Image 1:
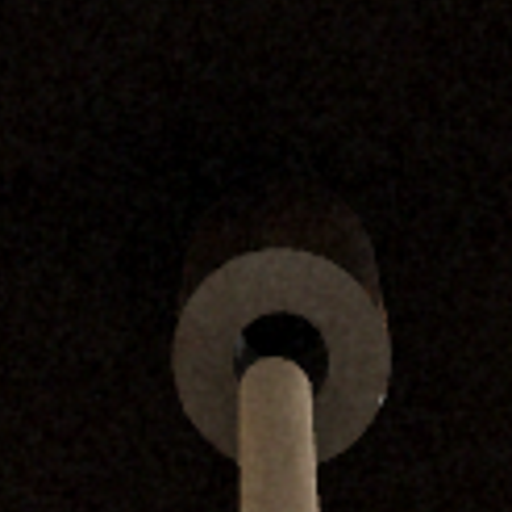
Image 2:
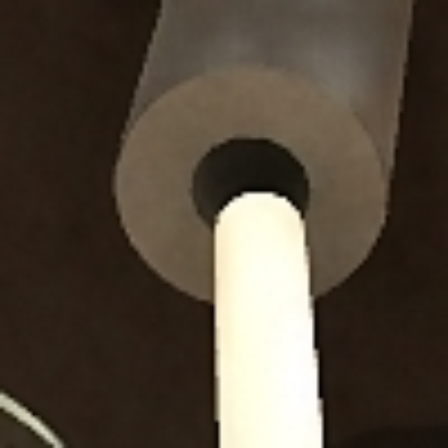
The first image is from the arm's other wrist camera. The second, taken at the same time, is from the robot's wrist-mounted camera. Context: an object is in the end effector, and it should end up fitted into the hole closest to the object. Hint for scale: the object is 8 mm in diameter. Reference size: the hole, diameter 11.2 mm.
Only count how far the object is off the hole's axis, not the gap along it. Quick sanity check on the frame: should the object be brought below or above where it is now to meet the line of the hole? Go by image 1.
Above

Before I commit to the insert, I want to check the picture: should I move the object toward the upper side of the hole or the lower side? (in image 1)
Move it toward the upper side in the picture.

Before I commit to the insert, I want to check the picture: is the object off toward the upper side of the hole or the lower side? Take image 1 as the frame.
It's off toward the lower side in the picture.

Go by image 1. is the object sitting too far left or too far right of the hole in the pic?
too far left

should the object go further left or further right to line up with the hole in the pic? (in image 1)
further right

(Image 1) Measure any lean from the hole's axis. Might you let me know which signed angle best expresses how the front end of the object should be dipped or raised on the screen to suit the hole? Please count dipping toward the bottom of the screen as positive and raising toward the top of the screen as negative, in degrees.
+8°

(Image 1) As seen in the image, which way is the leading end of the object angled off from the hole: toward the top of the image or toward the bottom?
top
